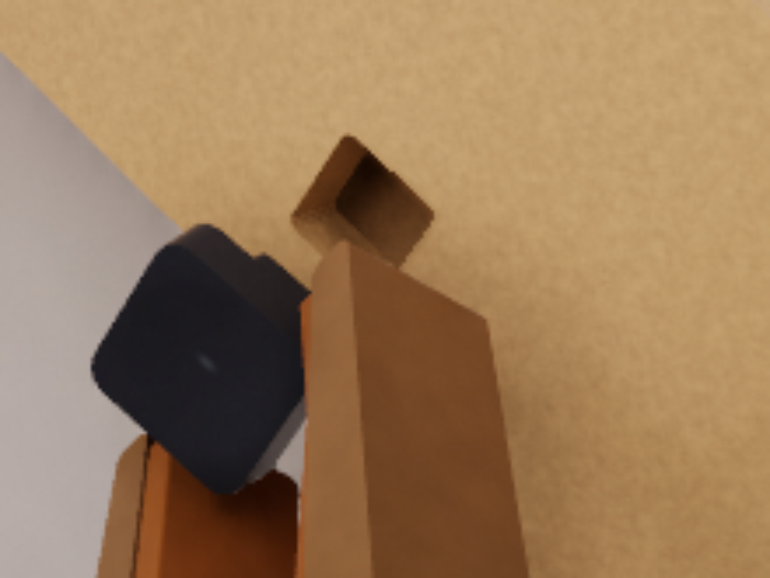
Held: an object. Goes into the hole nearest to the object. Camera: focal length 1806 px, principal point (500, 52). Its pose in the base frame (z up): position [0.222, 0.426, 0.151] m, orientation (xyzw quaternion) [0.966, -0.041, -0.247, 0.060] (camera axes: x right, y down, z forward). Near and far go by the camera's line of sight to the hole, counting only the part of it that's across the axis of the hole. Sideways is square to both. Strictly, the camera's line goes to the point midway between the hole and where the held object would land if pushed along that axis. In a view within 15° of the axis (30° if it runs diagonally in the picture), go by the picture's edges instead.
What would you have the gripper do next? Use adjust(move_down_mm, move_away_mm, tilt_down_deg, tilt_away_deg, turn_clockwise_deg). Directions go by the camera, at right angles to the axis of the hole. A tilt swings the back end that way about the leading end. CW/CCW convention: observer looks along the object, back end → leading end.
adjust(-5.1, -3.4, -4, 4, 0)

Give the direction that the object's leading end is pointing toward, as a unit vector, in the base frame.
[-0.08, 0.05, -1.00]

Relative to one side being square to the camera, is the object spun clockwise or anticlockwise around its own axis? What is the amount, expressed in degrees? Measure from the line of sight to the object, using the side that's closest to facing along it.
Anticlockwise, 21 degrees

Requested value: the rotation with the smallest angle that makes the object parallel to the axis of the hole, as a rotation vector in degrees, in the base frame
[-3, -5, 0]

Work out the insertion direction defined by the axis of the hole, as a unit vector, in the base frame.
[0.00, 0.00, -1.00]

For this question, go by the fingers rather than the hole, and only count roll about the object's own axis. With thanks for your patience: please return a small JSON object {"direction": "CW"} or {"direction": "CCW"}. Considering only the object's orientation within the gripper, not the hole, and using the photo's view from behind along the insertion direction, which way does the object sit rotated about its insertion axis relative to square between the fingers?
{"direction": "CCW"}

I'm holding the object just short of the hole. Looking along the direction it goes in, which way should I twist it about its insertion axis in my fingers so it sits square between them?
Clockwise

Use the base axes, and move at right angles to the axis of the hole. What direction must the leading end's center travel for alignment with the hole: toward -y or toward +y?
+y
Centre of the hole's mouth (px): (360, 218)
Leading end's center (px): (276, 321)
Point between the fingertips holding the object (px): (297, 395)
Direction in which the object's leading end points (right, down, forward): [0.39, -0.18, 0.90]

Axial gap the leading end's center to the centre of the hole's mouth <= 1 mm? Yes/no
No
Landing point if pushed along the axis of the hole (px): (353, 286)
